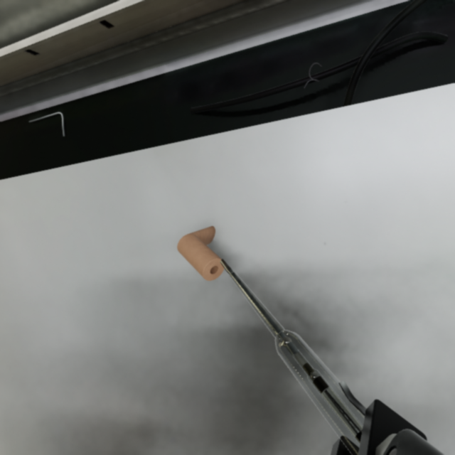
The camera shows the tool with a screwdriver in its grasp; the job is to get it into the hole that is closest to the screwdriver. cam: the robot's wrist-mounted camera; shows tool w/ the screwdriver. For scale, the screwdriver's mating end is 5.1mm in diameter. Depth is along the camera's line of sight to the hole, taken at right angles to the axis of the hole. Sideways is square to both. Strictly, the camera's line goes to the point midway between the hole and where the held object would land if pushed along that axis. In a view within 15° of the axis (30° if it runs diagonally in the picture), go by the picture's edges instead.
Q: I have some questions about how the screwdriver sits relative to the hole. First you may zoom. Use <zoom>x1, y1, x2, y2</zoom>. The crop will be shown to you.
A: <zoom>180, 220, 280, 320</zoom>
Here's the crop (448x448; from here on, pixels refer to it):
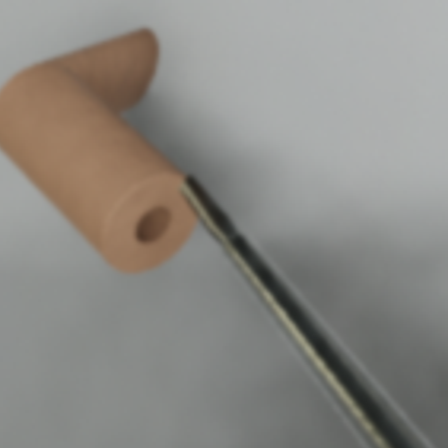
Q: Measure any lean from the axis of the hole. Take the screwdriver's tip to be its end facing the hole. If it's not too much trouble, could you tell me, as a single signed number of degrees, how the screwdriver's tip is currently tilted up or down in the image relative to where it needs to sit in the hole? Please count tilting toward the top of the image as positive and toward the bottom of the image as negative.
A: +6.6°
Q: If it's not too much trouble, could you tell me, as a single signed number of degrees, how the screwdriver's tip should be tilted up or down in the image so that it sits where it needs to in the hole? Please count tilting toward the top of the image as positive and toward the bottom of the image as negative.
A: -6.6°
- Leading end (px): (184, 181)
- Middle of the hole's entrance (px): (153, 224)
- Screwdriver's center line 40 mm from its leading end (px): (347, 384)
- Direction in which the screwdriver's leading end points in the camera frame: [-0.52, -0.56, 0.65]
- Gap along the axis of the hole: 2.5 mm
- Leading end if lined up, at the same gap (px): (162, 234)
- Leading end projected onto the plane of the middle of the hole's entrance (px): (174, 172)
